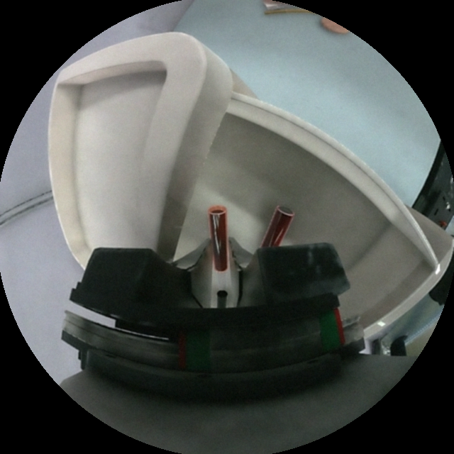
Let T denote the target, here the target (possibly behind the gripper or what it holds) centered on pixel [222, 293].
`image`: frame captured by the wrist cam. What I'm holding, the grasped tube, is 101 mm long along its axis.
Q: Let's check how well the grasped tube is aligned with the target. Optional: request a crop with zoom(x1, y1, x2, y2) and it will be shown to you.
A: zoom(170, 240, 270, 340)
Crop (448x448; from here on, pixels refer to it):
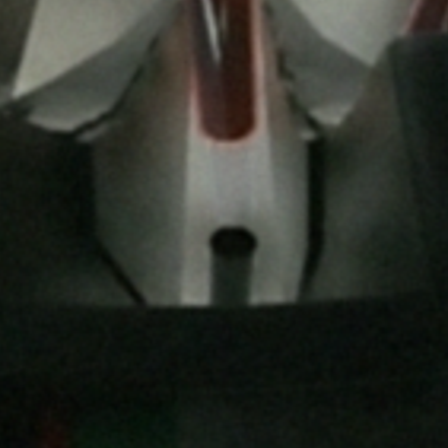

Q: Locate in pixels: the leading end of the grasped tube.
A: (235, 212)

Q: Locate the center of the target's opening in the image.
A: (232, 242)

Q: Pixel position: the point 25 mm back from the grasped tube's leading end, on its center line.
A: (230, 152)

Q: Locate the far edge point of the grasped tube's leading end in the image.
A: (235, 196)

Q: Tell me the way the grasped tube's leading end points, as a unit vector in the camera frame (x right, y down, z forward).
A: [0.02, 0.83, 0.56]

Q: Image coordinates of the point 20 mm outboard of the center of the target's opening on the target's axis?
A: (235, 193)

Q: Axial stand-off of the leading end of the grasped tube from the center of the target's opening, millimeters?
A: 15.5 mm

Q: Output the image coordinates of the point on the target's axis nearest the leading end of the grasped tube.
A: (234, 205)

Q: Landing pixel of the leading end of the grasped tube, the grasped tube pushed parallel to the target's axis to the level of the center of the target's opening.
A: (233, 249)

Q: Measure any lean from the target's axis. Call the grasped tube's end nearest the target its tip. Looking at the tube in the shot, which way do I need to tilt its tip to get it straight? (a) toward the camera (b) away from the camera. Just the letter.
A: a

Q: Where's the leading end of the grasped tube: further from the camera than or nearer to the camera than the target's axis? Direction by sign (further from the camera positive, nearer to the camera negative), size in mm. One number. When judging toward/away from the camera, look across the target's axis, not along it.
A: -2.4

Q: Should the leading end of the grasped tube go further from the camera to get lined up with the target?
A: yes

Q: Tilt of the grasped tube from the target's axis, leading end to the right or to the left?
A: right

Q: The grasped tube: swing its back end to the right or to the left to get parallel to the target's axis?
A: right

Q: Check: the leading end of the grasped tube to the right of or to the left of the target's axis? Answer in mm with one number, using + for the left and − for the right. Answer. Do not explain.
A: -0.2
